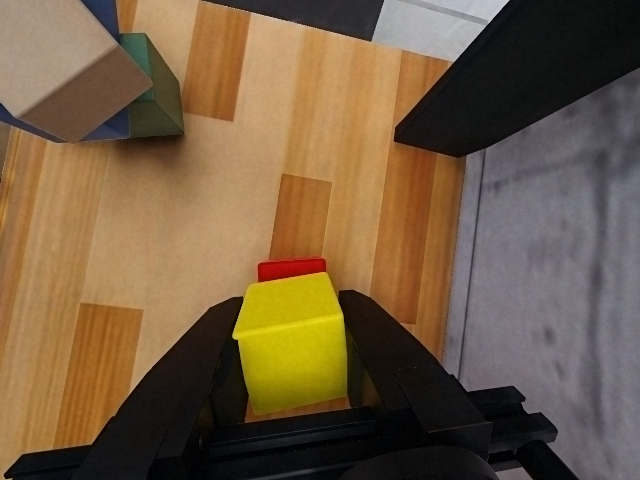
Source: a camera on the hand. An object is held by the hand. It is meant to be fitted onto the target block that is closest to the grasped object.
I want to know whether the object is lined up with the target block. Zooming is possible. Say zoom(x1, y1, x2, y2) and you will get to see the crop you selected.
zoom(200, 210, 360, 370)
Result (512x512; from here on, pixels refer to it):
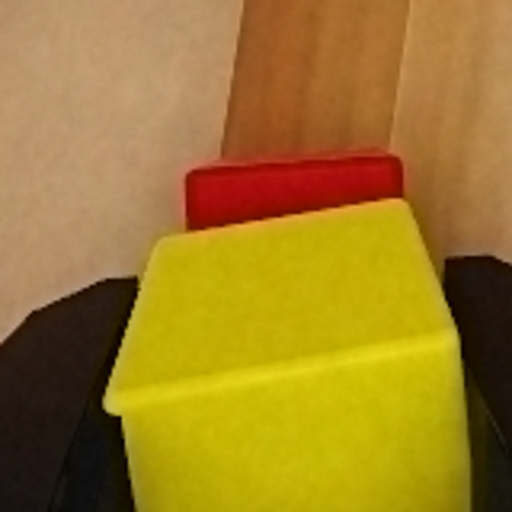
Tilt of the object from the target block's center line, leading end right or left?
left
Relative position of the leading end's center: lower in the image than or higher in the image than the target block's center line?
lower
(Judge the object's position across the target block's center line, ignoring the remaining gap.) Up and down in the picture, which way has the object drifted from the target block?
Down
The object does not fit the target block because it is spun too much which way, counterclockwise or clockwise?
counterclockwise
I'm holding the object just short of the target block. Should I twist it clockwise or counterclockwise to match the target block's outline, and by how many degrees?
Clockwise, 5.3 degrees.
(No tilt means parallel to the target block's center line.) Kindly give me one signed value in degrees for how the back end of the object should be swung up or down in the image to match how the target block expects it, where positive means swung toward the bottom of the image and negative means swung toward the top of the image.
-18.3°
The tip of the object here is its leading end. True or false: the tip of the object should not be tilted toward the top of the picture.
True
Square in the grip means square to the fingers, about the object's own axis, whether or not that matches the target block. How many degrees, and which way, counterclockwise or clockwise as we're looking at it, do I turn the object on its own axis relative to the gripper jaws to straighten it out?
5.9 degrees clockwise
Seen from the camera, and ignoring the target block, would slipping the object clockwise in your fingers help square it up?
Yes
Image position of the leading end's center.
[301, 319]
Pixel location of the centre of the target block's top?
[300, 271]
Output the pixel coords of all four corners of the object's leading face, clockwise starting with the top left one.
[154, 234], [406, 192], [430, 393], [202, 438]
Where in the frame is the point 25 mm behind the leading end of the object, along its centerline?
[309, 471]
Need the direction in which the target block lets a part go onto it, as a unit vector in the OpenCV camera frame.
[-0.10, 0.03, 0.99]
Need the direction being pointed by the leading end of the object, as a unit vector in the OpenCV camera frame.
[-0.13, -0.28, 0.95]
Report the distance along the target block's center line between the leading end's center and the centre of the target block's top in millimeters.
Can't tell exactly from nearly end-on: about 0 to 10 mm. A side view would settle it.
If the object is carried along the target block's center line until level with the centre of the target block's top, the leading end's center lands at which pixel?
[301, 304]
